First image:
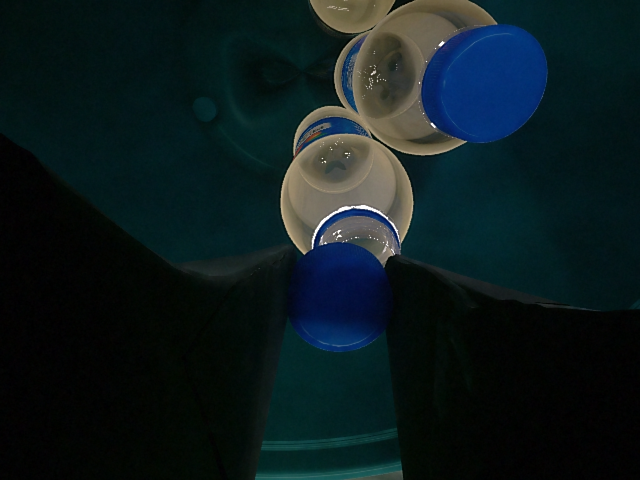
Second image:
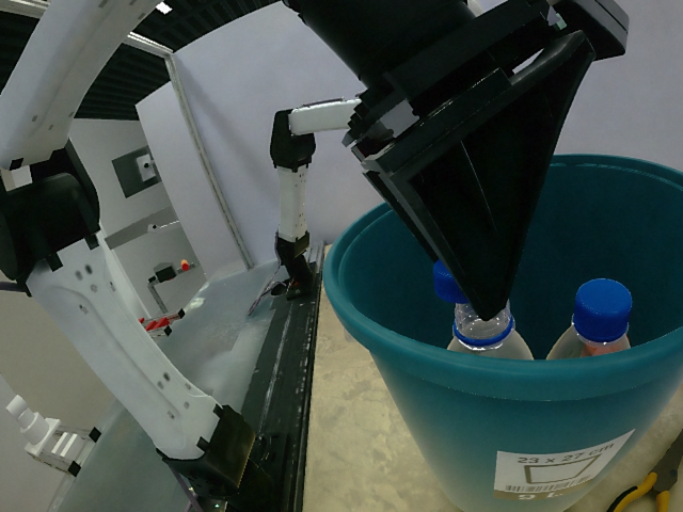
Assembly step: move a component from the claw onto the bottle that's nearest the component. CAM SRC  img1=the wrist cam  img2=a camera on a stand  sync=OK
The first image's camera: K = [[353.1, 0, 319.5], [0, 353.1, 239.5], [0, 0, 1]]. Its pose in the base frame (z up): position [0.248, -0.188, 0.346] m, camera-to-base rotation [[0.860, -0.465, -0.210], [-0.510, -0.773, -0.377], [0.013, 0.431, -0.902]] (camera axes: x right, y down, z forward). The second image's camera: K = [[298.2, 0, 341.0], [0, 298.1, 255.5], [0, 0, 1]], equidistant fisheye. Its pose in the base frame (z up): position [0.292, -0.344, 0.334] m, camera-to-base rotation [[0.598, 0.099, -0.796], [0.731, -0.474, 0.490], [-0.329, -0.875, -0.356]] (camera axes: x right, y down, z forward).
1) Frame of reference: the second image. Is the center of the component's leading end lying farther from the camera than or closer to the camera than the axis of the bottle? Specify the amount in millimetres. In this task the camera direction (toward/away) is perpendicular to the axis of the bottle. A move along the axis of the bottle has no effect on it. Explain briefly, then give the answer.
The second image: leading end at (466, 286), bottle at (481, 300)
The first image: leading end at (338, 287), bottle at (361, 269)
Let g be the gap along the axis, d the offset away from the second image's camera, and s the offset to the right in the second image
s ≈ -6.2 mm
In the second image it looks 7.7 mm out along the axis: 0.81 g + 0.59 d + 0.02 s = 7.7
In the first image it looks 4.0 mm out along the axis: 0.52 g - 0.56 d - 0.65 s = 4.0
Solving: g = 5.7 mm, d = 5.4 mm
Answer: Farther, 5.4 mm
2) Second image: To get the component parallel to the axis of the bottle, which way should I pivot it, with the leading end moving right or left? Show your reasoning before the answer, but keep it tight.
Leading end at (466, 286)
10 mm back along its center line: (464, 267)
If it were straight, that would be at (463, 268)
The difference has a component of 1.4 px right
At about 2.12 px/mm, that's 1.4 / 2.12 = 0.7 mm
Its tail end leans asin(0.7 / 10) = 4° that way, so its leading end points left
Answer: Right
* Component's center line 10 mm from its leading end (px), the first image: (339, 304)
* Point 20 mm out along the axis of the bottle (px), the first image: (370, 307)
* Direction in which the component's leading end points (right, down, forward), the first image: [0.01, -0.36, 0.93]
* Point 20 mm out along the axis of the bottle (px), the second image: (476, 263)
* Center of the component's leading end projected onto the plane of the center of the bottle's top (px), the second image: (467, 296)
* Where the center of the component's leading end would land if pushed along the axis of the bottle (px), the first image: (337, 277)
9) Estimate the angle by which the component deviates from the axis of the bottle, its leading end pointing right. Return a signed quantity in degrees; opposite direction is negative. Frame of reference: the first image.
0
